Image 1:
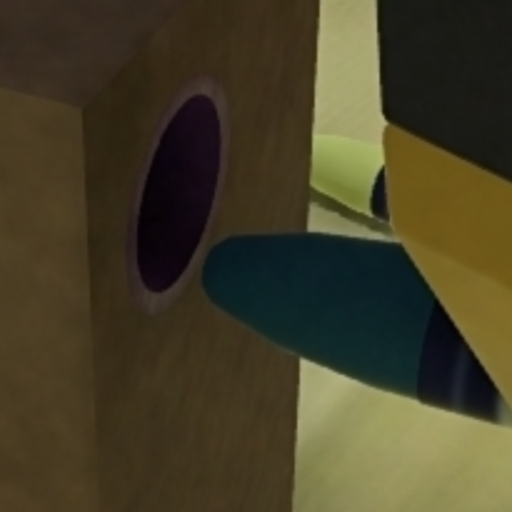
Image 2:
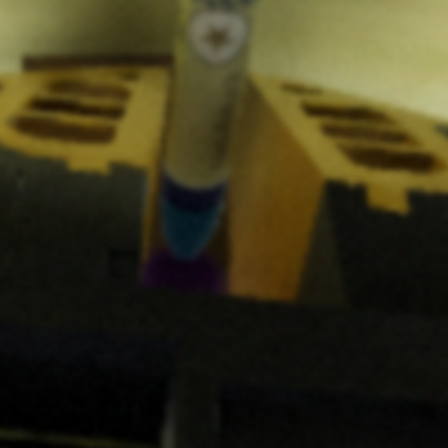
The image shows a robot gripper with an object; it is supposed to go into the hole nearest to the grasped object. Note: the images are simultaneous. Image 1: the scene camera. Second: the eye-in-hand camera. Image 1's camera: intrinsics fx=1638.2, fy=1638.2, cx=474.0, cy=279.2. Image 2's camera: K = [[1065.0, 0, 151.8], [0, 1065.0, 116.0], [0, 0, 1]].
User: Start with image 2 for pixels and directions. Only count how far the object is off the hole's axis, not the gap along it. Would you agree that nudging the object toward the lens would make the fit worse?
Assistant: No
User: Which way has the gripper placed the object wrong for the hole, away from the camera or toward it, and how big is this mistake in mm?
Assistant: Away from the camera, 4.8 mm.
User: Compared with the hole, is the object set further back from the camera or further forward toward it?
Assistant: Further back
